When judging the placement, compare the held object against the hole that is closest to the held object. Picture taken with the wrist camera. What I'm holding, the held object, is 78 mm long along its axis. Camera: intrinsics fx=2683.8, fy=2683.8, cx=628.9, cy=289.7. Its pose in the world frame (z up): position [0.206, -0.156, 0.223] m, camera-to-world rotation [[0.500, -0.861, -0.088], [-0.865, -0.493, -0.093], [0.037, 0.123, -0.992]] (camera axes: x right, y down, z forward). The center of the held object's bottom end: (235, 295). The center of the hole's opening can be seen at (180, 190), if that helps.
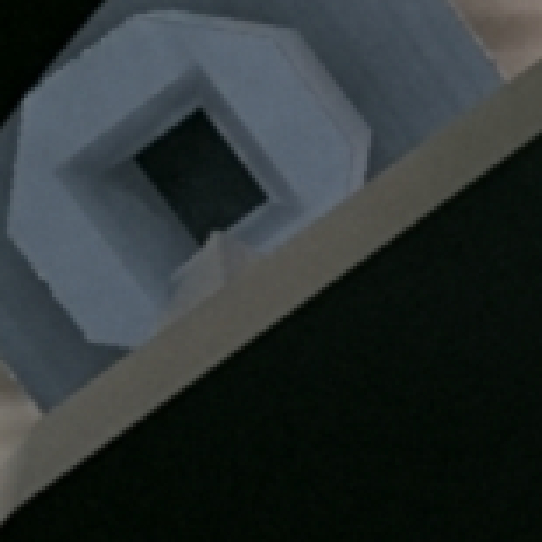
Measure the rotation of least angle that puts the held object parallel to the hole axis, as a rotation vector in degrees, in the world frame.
[-14, 7, 0]
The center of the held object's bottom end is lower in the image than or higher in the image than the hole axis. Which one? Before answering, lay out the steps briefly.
Leading end at (235, 295), hole at (180, 190)
Gap along the axis ≈ 25.7 mm
Pushed straight in, it lands at (273, 251)
Its miss has a component of 61.0 px down in the image
Scale that way ≈ 13.74 px/mm
Offset = 61.0 / 13.74 = 4.4 mm
So: lower
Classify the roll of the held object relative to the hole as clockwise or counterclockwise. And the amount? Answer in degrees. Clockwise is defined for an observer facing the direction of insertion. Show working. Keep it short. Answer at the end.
Across its leading end, its midline runs from (186, 268) to (284, 321)
Matched to the hole, that would run from (200, 253) to (269, 336)
So it's rolled about 22° counterclockwise
So: 22° counterclockwise
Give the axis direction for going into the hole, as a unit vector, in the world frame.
[0.00, 0.00, -1.00]
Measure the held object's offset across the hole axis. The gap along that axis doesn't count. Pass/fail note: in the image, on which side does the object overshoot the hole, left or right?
Right
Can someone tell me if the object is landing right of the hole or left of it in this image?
It's landing right of it.
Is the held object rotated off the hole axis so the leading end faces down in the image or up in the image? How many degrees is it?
Can't tell exactly from this view: somewhere between 25° up and 25° down. A closer look or another angle would help.
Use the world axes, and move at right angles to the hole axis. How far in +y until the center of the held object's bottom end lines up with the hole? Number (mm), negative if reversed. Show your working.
Move right ≈ -6.7 mm, along [0.50, -0.87, 0.00]
Move down in the image ≈ -4.4 mm, along [-0.87, -0.50, 0.00]
y: -6.7 × -0.87 + -4.4 × -0.5 = 8.0 mm
So: 8.0
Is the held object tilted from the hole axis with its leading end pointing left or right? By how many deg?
Can't tell exactly from this view: somewhere between 53° left and 2° left. I'd look again from closer, or from another side.
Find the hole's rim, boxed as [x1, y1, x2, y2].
[63, 74, 297, 306]
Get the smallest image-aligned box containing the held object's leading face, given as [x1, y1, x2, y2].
[156, 222, 313, 367]
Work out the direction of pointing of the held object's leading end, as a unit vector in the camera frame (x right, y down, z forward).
[-0.19, -0.35, 0.92]
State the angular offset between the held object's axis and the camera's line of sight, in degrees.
21
